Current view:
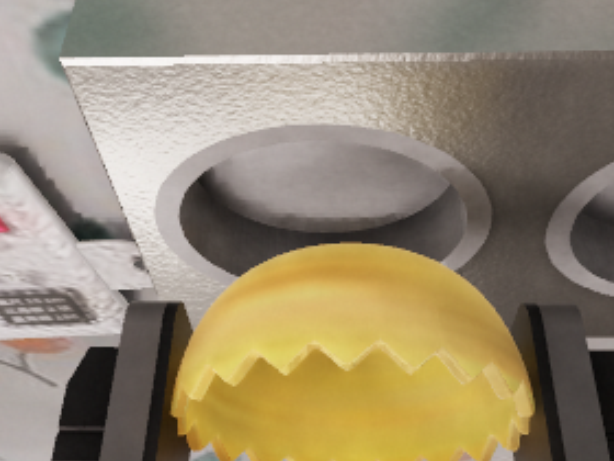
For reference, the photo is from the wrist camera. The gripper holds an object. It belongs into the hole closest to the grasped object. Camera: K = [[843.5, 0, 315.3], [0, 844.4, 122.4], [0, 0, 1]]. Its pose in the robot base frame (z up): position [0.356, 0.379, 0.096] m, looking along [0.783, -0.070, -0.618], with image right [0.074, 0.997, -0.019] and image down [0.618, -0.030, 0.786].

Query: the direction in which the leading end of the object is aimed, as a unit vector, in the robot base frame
[-0.01, 0.00, -1.00]

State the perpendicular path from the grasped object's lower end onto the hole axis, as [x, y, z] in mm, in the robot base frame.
[8.7, -4.8, 0.0]

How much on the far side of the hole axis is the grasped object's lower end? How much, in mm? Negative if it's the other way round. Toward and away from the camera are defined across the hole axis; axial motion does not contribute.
-8.9

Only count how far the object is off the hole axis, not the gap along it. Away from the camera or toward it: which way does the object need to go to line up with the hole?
away

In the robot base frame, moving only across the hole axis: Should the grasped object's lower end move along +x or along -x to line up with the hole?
+x

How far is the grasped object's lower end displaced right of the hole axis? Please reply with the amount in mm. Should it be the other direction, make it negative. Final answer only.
4.3
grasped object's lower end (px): (350, 283)
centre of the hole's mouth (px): (322, 226)
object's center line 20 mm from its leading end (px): (351, 422)
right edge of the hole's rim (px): (466, 228)
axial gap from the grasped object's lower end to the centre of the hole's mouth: 14.9 mm
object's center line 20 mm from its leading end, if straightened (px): (350, 422)
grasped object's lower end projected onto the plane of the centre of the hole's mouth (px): (349, 197)
